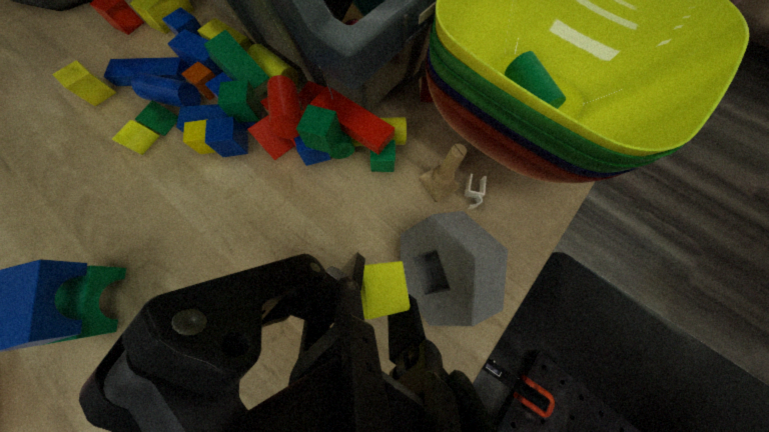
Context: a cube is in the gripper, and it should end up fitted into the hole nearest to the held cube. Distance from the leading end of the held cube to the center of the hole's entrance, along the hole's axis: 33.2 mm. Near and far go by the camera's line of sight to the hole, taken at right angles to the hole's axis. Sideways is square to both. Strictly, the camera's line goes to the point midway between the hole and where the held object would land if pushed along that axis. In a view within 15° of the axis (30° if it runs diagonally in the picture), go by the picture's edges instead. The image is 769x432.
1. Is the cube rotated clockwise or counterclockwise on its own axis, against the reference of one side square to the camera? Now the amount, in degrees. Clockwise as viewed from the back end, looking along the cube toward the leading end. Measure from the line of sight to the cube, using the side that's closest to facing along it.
Clockwise, 1°
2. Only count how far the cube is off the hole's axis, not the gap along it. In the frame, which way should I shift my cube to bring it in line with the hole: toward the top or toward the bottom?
top
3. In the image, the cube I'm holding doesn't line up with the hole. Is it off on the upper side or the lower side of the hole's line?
lower
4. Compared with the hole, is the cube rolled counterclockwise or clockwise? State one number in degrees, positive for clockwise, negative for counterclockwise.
4
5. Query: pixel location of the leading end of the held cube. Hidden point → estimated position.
[395, 286]
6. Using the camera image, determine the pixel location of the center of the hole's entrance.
[430, 272]
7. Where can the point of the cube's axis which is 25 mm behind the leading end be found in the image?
[361, 291]
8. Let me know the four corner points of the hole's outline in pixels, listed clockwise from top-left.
[412, 257], [435, 248], [450, 290], [424, 294]
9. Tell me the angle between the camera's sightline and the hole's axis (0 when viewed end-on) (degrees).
50°
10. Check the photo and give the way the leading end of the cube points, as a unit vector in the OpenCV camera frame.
[0.87, 0.01, 0.49]
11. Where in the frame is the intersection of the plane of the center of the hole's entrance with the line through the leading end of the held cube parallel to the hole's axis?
[430, 275]
